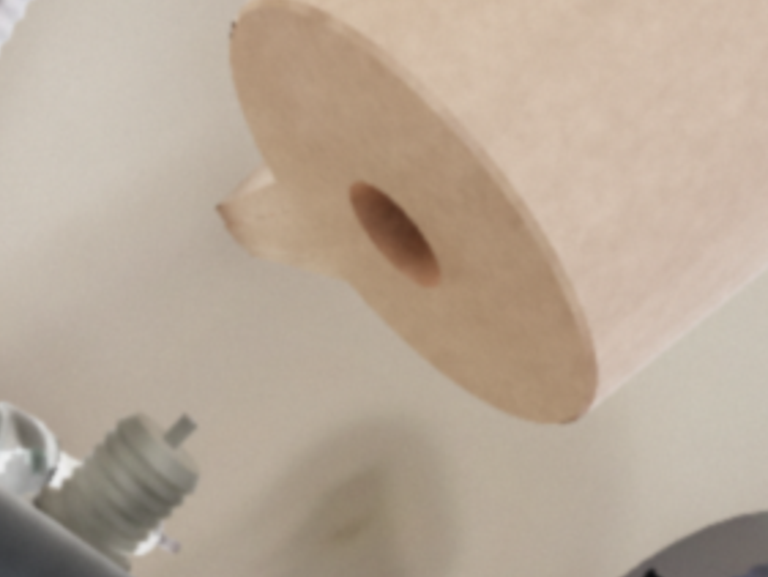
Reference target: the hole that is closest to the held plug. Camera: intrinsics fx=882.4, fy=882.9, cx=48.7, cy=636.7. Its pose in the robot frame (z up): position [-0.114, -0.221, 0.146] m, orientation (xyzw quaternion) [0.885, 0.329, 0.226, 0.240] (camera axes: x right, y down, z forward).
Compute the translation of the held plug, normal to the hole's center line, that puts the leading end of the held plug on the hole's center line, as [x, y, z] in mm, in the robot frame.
[1.0, -0.1, -1.3]
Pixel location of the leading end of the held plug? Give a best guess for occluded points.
(193, 417)
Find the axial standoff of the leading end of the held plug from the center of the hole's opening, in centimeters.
3.00 cm
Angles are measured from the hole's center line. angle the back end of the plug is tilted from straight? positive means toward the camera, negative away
-9.2°
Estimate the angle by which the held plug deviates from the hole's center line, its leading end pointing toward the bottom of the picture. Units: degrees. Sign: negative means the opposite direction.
-3.9
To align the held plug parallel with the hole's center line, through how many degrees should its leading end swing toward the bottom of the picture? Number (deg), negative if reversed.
3.9
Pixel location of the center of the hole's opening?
(394, 236)
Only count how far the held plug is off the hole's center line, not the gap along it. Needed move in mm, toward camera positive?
-1.6 mm
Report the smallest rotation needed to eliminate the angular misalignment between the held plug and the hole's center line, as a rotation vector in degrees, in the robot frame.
[-6, 0, -8]
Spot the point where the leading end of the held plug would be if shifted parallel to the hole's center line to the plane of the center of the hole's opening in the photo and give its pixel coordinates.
(396, 231)
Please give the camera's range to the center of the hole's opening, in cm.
11.8 cm
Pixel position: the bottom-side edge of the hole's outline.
(437, 287)
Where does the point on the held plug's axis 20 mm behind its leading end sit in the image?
(83, 531)
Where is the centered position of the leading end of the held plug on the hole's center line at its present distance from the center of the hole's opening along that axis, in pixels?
(194, 418)
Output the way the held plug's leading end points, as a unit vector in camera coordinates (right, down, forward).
[0.65, -0.65, -0.40]
